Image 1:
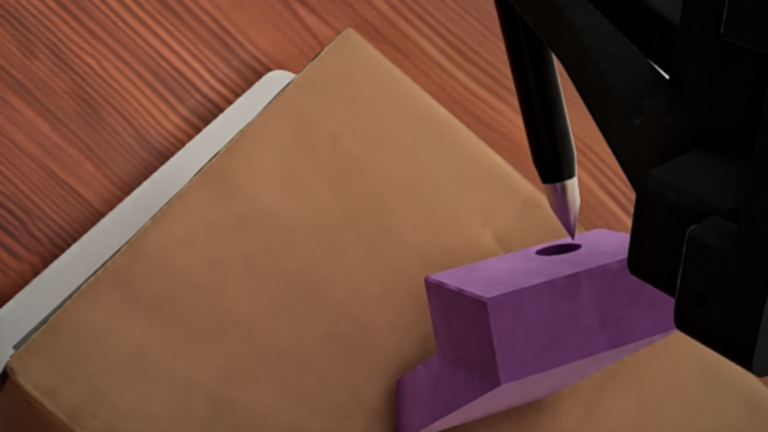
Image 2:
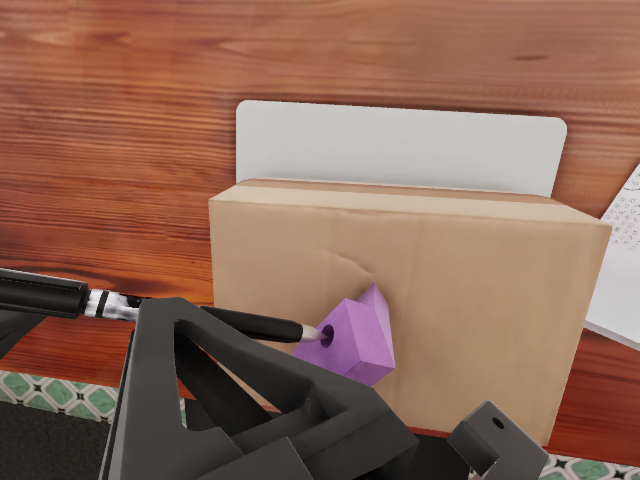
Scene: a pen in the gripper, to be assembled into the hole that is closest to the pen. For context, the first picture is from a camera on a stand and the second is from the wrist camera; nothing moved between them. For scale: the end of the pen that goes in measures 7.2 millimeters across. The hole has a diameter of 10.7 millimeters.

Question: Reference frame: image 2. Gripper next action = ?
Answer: Swing the pen's tail end 5 degrees toward the top of the picture and 3 degrees nearer to the camera, pivoting on its leading end. Shift the pen 3.8 mm further from the camera. Then guide it straight in.
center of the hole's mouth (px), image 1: [558, 249]
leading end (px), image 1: [573, 241]
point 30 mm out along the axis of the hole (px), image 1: [537, 120]
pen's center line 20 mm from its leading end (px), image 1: [553, 157]
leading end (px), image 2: [328, 337]
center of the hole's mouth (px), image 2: [327, 336]
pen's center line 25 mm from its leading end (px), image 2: [277, 329]
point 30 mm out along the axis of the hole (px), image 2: [269, 321]
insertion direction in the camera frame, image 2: [0.82, 0.33, 0.46]
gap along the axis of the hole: 1.6 mm
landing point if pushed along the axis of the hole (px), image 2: [331, 337]
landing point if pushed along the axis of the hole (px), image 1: [574, 248]
